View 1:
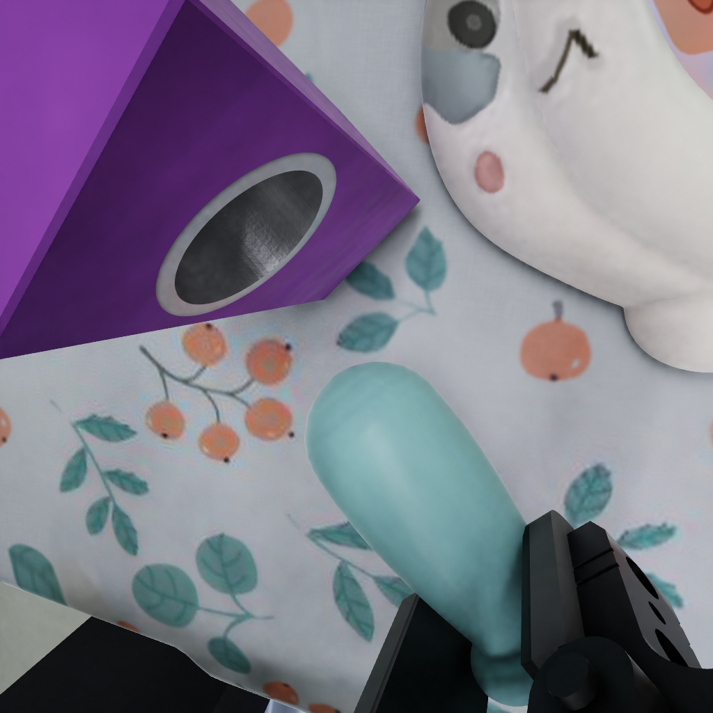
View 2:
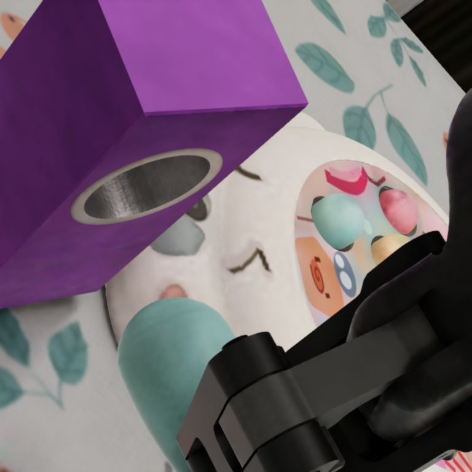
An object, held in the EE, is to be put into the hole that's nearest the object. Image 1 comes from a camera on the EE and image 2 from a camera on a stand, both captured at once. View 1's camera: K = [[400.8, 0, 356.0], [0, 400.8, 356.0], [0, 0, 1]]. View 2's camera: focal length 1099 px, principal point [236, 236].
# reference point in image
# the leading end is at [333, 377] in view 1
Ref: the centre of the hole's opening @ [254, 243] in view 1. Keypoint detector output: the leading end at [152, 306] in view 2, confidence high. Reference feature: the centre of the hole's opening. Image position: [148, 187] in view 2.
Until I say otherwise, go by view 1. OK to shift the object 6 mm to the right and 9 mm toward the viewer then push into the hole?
Not yet. Tilt the object's back end 2° to the right and 8° away from the viewer, pivoting on its leading end. Then make that move, and slide it straight in.
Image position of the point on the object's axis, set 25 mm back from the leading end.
[401, 464]
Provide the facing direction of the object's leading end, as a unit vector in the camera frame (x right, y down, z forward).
[-0.61, -0.77, 0.19]
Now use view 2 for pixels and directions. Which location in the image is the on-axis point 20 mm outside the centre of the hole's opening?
[173, 250]
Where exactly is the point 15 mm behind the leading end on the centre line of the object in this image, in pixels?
[175, 352]
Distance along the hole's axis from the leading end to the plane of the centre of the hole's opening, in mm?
33 mm
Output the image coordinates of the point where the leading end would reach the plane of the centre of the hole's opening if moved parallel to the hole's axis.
[111, 201]
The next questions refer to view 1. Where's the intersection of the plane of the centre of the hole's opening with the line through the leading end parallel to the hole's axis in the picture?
[245, 273]
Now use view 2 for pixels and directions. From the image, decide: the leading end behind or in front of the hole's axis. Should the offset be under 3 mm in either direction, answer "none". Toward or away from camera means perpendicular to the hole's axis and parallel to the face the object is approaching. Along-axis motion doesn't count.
none
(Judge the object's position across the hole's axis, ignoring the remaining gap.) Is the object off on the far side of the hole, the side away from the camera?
No
